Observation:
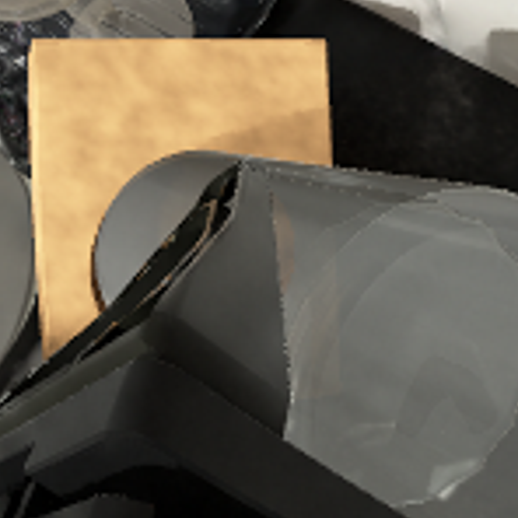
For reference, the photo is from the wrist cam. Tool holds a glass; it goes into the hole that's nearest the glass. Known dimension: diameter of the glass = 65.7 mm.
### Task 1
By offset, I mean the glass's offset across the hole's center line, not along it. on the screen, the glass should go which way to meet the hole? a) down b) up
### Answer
a
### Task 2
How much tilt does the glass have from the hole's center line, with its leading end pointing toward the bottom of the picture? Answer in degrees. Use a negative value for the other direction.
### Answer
-3.3
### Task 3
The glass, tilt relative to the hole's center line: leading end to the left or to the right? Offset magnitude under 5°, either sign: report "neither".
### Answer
neither
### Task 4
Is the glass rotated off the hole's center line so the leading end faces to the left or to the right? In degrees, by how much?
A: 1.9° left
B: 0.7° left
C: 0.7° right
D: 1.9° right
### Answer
A
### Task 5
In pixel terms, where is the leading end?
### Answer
(200, 256)
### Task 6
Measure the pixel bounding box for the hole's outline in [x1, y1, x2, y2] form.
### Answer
[90, 159, 300, 374]
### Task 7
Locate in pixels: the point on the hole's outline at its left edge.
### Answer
(90, 270)
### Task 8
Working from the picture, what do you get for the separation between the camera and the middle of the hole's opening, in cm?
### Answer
26.6 cm
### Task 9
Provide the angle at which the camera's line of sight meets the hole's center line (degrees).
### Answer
15.5°
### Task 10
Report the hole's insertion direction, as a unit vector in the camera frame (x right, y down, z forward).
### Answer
[-0.34, 0.06, 0.94]
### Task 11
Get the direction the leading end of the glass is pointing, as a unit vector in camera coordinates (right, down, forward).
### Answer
[-0.37, 0.00, 0.93]
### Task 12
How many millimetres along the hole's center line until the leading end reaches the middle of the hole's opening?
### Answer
Can't tell exactly from this far: roughly 8 to 36 mm. A closer look would help.
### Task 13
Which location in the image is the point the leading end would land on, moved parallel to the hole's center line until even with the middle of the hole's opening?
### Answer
(188, 251)
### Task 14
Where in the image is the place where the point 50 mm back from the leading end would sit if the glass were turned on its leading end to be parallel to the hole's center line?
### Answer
(250, 274)
